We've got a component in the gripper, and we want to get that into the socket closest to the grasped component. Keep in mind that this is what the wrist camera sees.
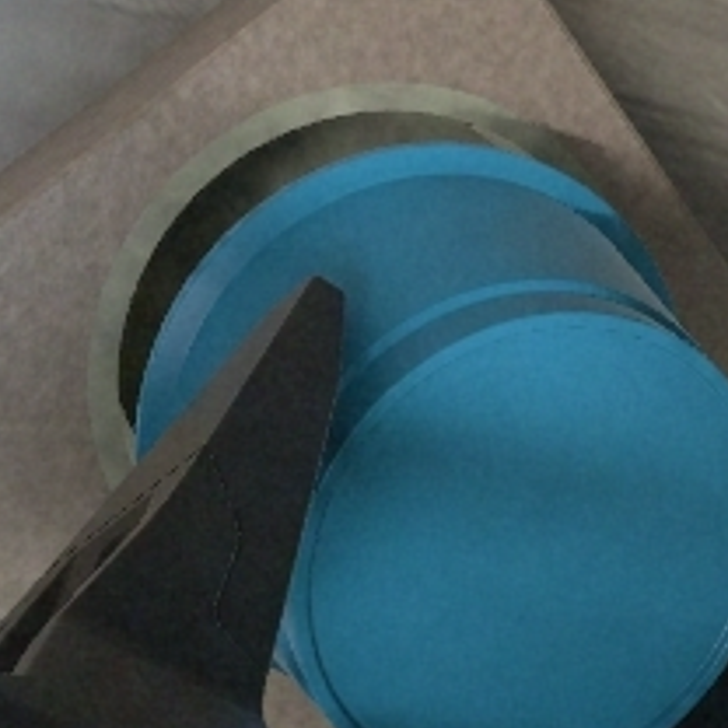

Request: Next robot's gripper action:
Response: It's lined up and straight, so push it straight in.
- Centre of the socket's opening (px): [383, 366]
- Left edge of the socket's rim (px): [117, 392]
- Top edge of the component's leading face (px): [424, 141]
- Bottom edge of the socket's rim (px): [385, 605]
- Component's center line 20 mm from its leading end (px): [475, 479]
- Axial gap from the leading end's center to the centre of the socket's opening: 26 mm
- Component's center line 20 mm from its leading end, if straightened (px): [470, 477]
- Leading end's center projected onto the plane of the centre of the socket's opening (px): [376, 361]
